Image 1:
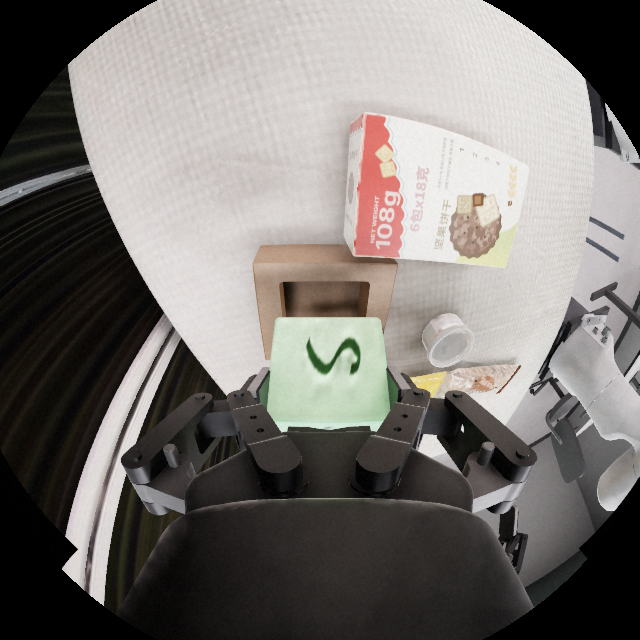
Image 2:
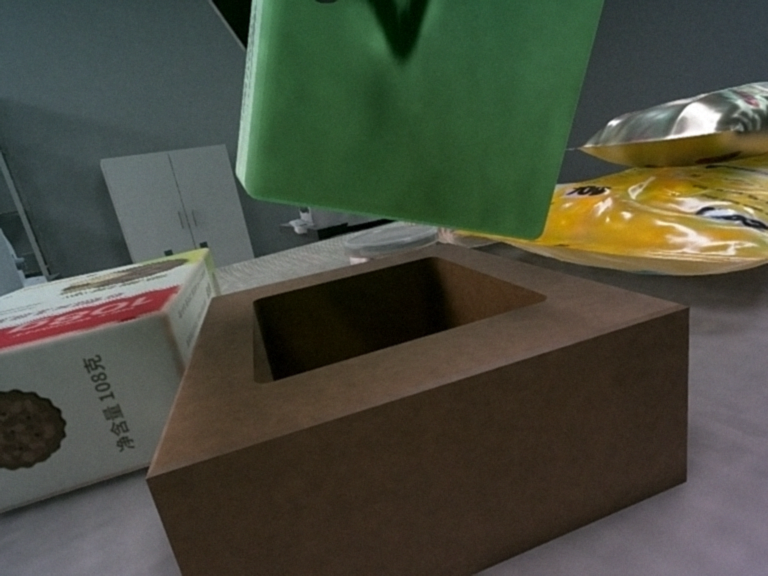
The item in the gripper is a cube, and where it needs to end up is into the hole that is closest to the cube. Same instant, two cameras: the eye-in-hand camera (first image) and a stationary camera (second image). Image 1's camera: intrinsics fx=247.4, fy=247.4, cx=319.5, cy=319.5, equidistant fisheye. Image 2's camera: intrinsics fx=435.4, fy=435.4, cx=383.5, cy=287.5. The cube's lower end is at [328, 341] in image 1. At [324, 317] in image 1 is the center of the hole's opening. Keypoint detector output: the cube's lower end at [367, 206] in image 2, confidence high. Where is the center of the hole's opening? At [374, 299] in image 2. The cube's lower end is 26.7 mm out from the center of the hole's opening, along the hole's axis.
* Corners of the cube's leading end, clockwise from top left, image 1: [275, 316], [382, 316], [367, 359], [288, 359]
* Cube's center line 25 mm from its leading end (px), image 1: [328, 371]
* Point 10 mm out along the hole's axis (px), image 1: [325, 325]
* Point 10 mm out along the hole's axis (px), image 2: [368, 266]
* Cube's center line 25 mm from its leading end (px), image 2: [382, 113]
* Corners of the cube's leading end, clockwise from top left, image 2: [235, 179], [423, 210], [549, 244], [245, 198]
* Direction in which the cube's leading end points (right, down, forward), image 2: [-0.18, 0.96, 0.23]
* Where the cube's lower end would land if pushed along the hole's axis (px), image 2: [383, 296]
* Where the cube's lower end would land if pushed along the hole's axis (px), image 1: [325, 320]

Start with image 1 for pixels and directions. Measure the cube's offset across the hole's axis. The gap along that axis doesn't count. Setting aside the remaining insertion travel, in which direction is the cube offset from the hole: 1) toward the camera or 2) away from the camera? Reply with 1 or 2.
2

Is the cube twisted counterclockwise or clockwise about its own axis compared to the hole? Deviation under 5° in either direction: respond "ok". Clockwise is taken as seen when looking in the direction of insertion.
ok

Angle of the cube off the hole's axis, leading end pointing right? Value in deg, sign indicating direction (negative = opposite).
6

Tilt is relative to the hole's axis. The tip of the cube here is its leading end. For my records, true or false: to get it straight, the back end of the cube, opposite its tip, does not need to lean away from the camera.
True

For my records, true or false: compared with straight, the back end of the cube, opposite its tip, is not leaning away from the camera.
False

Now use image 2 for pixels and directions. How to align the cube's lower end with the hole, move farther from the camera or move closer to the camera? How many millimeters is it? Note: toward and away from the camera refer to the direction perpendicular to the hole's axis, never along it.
1.5 mm closer

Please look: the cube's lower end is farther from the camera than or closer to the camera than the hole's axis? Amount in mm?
1.5 mm farther

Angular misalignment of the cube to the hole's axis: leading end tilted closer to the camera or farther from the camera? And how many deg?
1° closer

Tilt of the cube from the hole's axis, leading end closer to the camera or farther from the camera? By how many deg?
1° closer
